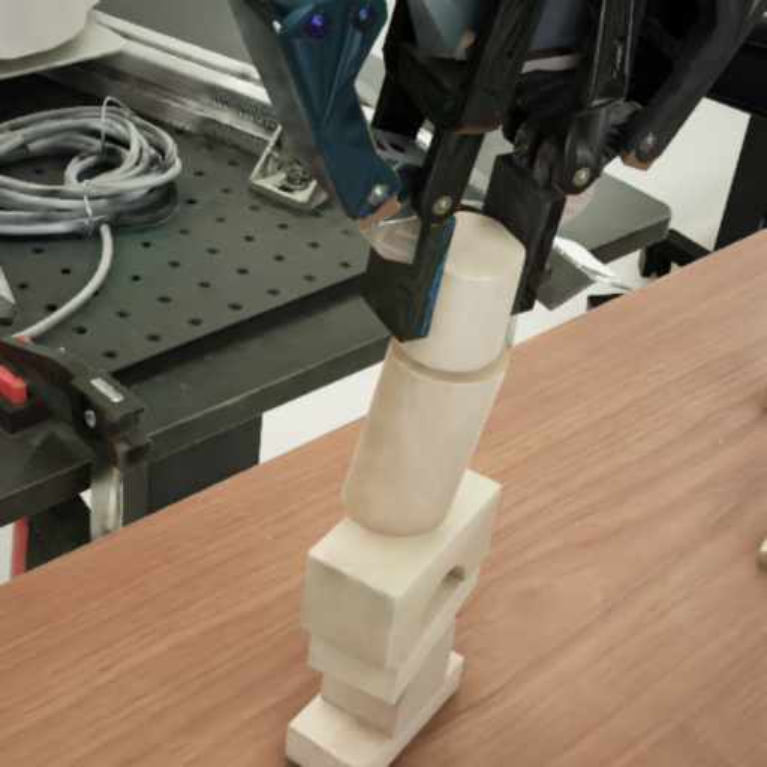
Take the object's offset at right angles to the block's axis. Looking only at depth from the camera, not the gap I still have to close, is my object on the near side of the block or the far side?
It's on the far side.
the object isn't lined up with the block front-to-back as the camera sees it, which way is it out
back, away from the camera
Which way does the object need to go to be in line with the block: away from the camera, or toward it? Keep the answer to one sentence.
It needs to go toward the camera.
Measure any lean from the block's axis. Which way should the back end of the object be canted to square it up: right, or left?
It should be canted left.
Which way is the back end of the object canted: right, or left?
It's canted right.
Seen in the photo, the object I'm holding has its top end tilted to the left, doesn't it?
No
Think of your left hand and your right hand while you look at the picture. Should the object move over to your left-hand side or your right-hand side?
It should move over to the right-hand side.
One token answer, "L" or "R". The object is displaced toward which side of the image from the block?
L
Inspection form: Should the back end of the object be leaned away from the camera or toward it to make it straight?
The back end should be leaned 5.2° away from the camera.
